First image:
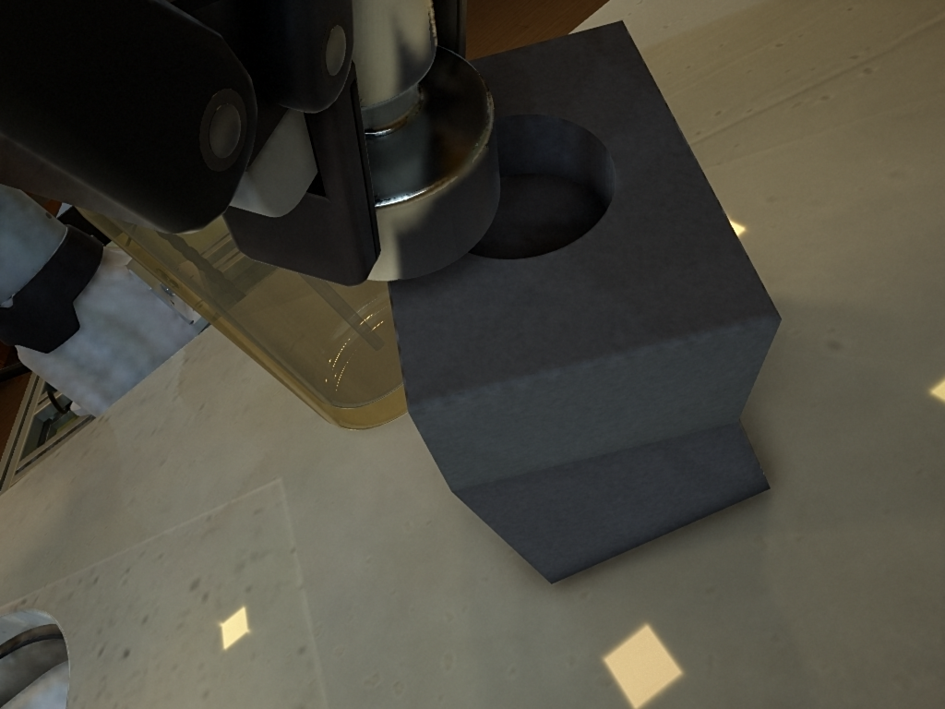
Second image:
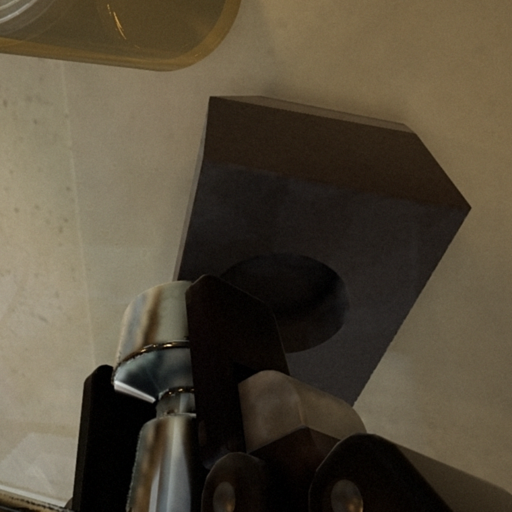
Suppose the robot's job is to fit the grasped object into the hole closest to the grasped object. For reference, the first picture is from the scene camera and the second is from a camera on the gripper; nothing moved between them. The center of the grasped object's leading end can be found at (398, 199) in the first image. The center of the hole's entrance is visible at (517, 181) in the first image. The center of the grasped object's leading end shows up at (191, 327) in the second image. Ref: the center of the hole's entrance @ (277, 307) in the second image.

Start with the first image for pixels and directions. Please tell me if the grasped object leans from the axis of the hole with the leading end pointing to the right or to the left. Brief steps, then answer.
Leading end at (398, 199)
30 mm back along its center line: (358, 53)
If it were straight, that would be at (345, 48)
The difference has a component of 11.5 px to the right
At about 7.21 px/mm, that's 11.5 / 7.21 = 1.6 mm
Its tail end leans asin(1.6 / 30) = 3° that way, so its leading end points to the left
=> Left
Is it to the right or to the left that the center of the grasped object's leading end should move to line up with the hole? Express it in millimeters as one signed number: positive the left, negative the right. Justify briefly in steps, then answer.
Leading end at (398, 199), hole at (517, 181)
Gap along the axis ≈ 8.0 mm
Pushed straight in, it lands at (409, 229)
Its miss has a component of 115.5 px to the left
Scale that way ≈ 5.33 px/mm
Offset = 115.5 / 5.33 = 21.7 mm
=> -21.7
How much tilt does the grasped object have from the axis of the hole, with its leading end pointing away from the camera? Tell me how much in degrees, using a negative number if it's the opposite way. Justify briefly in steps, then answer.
If it were straight, the grasped object would be seen about 46° from end-on
It's seen about 42° from end-on
Its tail end leans 46 - 42 = 4° nearer to the camera, so its leading end points further from the camera
=> 4
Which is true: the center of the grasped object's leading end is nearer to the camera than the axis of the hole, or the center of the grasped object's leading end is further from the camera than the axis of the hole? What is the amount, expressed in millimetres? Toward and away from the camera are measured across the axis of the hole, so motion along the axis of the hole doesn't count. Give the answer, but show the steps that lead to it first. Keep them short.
The first image: leading end at (398, 199), hole at (517, 181)
The second image: leading end at (191, 327), hole at (277, 307)
Let g be the gap along the axis, d the offset away from the first image's camera, and s the offset to the right in the first image
s ≈ -21.7 mm
In the first image it looks 0.3 mm out along the axis: 0.7 g + 0.7 d + 0.08 s = 0.3
In the second image it looks 3.8 mm out along the axis: 0.71 g - 0.66 d + 0.24 s = 3.8
Solving: g = 8.0 mm, d = -5.1 mm
=> 5.1 mm nearer
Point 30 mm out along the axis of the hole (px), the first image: (497, 39)
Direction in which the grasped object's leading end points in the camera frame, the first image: [0.09, 0.47, 0.88]
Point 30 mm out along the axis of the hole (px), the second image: (288, 410)
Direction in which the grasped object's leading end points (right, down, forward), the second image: [0.07, -0.58, 0.81]
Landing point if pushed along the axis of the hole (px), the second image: (193, 304)
